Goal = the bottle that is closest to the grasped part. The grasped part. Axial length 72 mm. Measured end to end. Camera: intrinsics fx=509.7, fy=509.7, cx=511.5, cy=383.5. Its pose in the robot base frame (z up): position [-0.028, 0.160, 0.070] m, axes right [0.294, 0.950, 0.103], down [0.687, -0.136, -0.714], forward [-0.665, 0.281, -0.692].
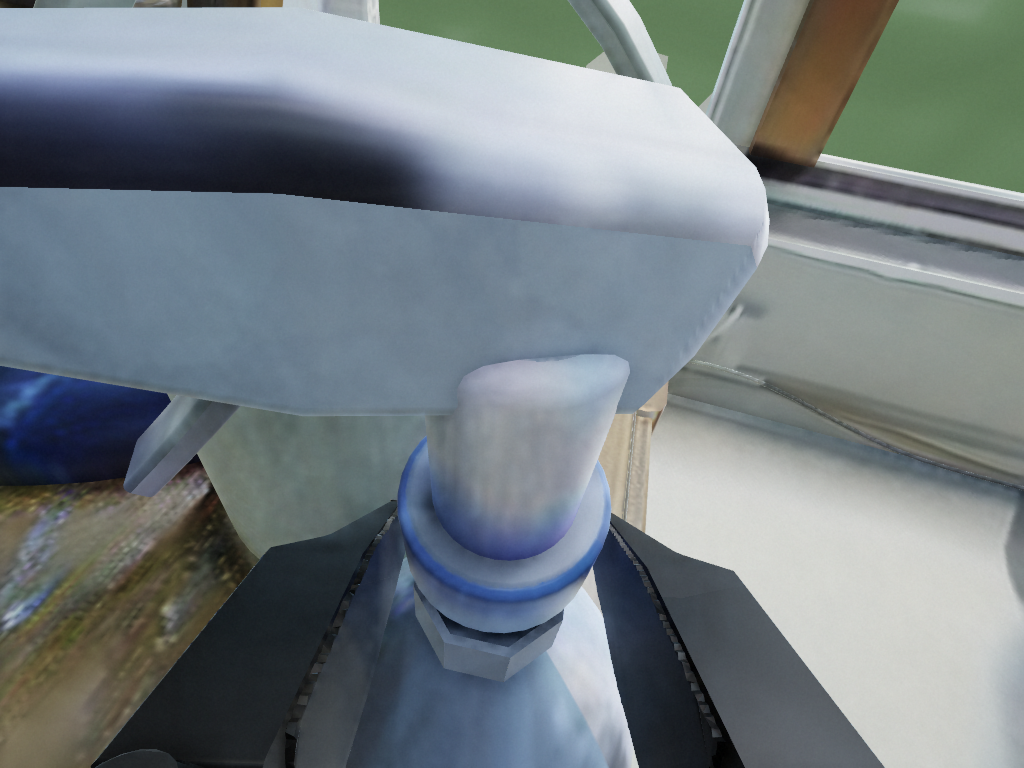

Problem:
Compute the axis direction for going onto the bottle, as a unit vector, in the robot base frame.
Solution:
[0.00, 0.00, -1.00]
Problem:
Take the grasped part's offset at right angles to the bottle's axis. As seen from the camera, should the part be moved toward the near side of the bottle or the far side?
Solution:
near
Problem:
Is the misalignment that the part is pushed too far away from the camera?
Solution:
Yes
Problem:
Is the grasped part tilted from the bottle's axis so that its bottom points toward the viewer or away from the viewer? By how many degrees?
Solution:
6 deg away
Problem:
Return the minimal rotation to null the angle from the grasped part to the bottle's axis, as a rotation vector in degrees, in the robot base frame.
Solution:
[-3, -5, 0]
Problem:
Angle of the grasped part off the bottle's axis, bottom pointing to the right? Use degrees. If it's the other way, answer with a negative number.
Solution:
1
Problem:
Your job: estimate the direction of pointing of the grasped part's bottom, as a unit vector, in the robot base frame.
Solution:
[-0.09, 0.06, -0.99]
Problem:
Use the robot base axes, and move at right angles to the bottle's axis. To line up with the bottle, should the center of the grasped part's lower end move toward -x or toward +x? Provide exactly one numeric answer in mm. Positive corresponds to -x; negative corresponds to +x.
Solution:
-5.1
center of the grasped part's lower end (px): (500, 532)
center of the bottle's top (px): (493, 573)
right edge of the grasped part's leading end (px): (592, 548)
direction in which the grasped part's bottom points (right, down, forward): [-0.08, 0.64, 0.76]
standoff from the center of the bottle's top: 4.0 mm
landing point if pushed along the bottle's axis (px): (498, 543)
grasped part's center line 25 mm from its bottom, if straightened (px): (515, 440)
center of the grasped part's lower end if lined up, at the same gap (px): (495, 562)
